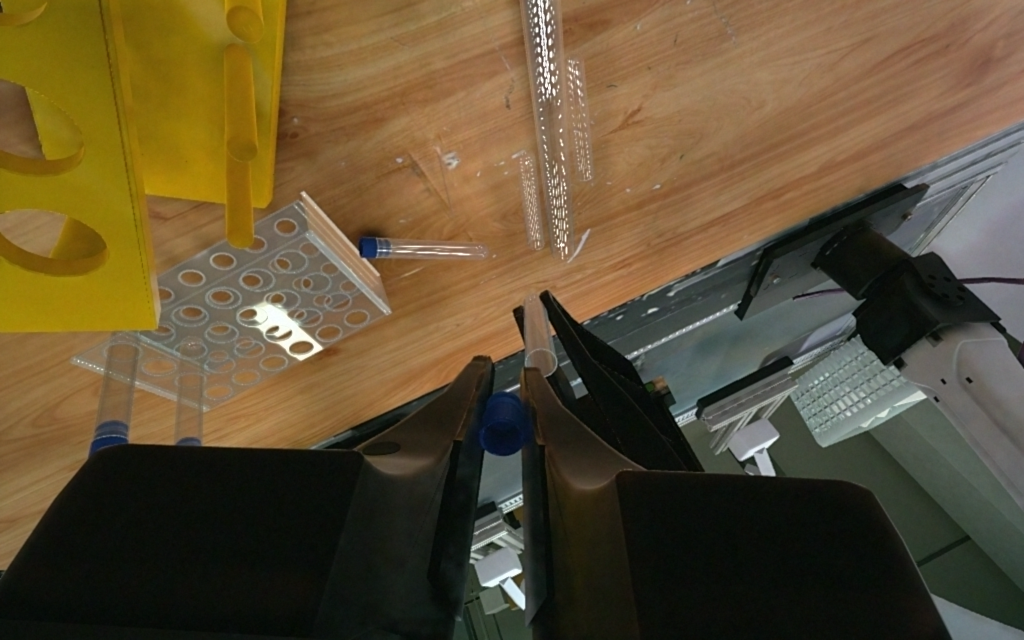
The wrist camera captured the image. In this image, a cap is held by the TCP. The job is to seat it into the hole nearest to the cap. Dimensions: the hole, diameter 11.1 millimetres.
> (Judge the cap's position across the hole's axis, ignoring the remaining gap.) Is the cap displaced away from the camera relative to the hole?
No

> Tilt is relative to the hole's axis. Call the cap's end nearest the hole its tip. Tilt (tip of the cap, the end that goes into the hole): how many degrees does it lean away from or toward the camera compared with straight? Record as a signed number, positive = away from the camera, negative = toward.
-2°

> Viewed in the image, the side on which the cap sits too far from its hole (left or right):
Left

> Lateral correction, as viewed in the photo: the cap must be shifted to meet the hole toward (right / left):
Right
